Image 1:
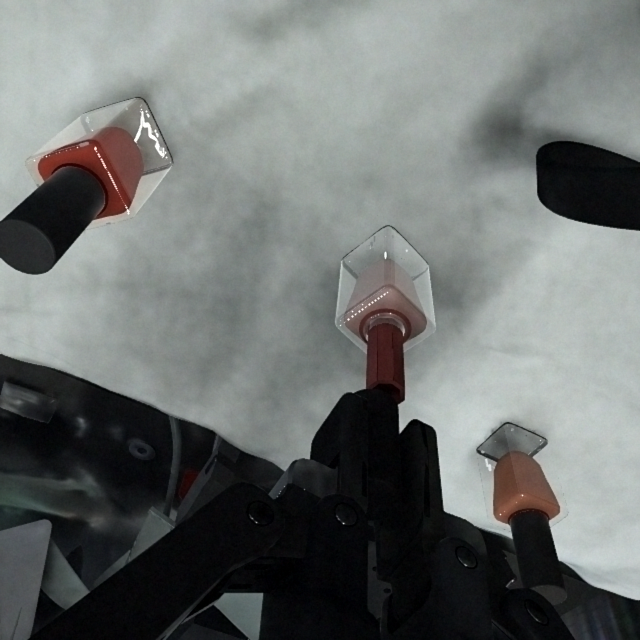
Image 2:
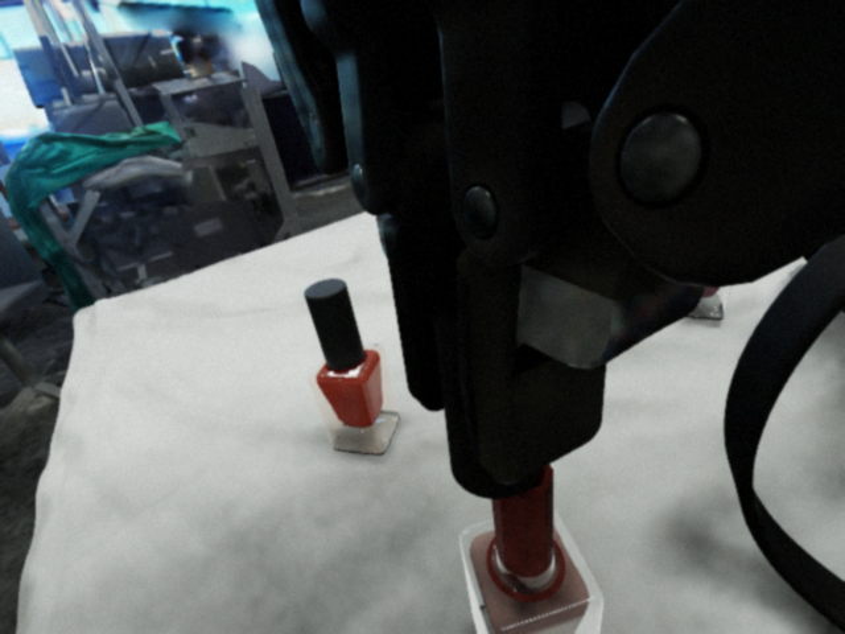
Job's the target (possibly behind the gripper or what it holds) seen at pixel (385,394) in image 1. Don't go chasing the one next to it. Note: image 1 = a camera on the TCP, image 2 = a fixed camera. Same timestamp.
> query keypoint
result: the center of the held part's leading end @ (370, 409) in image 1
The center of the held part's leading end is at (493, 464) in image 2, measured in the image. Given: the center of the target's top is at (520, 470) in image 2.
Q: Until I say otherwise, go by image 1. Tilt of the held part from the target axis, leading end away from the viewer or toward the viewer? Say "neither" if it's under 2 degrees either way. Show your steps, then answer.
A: If it were straight, the held part would be seen about 46° from end-on
It's seen about 42° from end-on
Its tail end leans 46 - 42 = 4° toward the viewer, so its leading end points away from the viewer
Final answer: Away

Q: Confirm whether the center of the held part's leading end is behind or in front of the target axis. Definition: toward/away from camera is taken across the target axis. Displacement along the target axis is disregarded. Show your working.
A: Image 1: leading end at (370, 409), target at (385, 394)
Image 2: leading end at (493, 464), target at (520, 470)
Let g be the gap along the axis, d the offset away from image 1's camera, and s the offset to the right in image 1
s ≈ -4.4 mm
In image 1 it looks 4.5 mm out along the axis: 0.7 g + 0.71 d + 0.01 s = 4.5
In image 2 it looks 1.1 mm out along the axis: 0.63 g - 0.73 d - 0.26 s = 1.1
Solving: g = 3.4 mm, d = 3.0 mm
Final answer: Behind

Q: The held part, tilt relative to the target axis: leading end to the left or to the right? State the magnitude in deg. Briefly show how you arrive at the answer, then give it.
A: Leading end at (370, 409)
30 mm back along its center line: (369, 486)
If it were straight, that would be at (369, 491)
The difference has a component of 0.2 px to the right
At about 3.81 px/mm, that's 0.2 / 3.81 = 0.1 mm
Its tail end leans asin(0.1 / 30) = 0° that way
Final answer: 0 degrees
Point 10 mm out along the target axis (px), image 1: (385, 418)
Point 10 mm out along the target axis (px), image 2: (518, 435)
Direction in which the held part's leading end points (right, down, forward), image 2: [0.11, 0.88, 0.45]
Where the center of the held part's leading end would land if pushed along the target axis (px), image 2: (494, 475)
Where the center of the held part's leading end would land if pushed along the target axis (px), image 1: (371, 401)

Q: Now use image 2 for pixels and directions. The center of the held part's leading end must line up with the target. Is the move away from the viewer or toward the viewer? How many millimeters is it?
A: Away, 1.2 mm
